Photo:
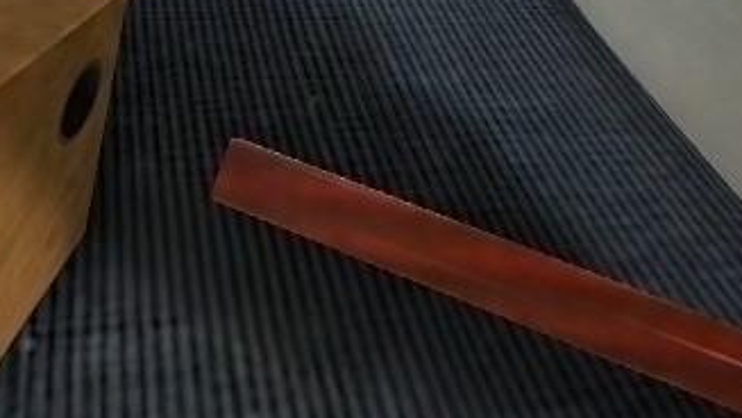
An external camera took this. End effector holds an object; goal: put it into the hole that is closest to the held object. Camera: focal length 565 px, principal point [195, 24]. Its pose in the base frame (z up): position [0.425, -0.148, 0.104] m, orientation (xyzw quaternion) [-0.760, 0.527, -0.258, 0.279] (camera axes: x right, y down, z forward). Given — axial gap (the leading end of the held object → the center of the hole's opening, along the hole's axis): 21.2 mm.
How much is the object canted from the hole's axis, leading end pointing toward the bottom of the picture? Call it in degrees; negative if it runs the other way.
-1
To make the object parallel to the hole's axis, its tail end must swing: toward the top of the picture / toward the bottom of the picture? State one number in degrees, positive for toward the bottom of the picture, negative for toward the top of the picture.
-1
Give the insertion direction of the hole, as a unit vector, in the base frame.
[0.04, 1.00, 0.00]
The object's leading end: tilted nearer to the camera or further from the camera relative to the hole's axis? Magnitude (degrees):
0°
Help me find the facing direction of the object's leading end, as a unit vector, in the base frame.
[0.05, 1.00, 0.00]
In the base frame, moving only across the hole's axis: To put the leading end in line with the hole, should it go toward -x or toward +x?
+x
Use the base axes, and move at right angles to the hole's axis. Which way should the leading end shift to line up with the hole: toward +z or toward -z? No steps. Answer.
-z
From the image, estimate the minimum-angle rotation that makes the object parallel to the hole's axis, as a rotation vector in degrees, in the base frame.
[0, 0, 1]
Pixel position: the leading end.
[222, 167]
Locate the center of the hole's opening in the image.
[81, 102]
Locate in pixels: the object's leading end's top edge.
[233, 136]
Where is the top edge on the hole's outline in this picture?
[96, 66]
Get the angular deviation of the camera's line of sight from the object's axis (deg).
87
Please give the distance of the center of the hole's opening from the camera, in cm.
8.0 cm
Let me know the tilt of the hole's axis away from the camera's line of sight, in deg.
72
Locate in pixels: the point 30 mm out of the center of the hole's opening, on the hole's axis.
[290, 180]
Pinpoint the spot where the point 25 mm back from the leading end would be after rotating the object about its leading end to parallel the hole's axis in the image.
[418, 241]
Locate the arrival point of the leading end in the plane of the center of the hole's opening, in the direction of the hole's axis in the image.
[73, 110]
